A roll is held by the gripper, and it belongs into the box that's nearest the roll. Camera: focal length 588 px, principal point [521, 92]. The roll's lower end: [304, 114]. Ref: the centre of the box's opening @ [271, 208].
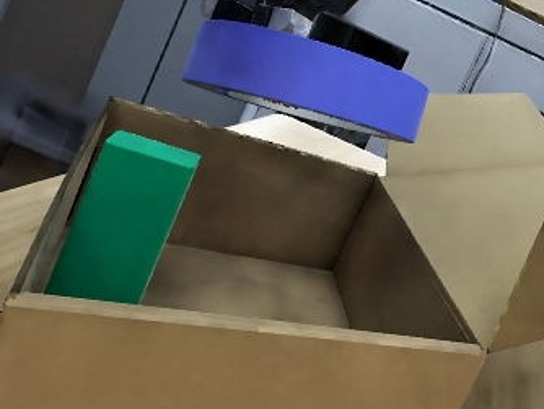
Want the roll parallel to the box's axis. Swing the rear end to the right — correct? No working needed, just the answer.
yes
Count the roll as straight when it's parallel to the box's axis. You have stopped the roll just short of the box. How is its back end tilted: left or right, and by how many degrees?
Left, 5°
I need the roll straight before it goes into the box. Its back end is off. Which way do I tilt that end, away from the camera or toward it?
Toward the camera.
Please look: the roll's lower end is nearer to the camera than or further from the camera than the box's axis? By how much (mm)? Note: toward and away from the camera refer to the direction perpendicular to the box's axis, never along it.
15 mm further
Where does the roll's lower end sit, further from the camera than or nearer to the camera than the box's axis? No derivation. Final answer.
further
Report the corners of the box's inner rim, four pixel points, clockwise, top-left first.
[108, 102], [377, 174], [480, 344], [14, 290]
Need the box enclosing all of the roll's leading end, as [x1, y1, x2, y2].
[180, 79, 414, 143]
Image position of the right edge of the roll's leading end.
[413, 143]
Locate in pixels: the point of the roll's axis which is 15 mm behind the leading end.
[314, 83]
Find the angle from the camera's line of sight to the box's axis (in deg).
67
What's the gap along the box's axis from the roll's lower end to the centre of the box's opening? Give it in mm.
41 mm
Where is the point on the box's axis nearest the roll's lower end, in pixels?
[307, 124]
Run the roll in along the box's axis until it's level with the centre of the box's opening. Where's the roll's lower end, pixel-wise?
[270, 194]
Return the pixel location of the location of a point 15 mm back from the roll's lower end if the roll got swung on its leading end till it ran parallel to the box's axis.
[317, 84]
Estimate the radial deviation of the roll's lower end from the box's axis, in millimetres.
15
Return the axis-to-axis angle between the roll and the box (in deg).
18
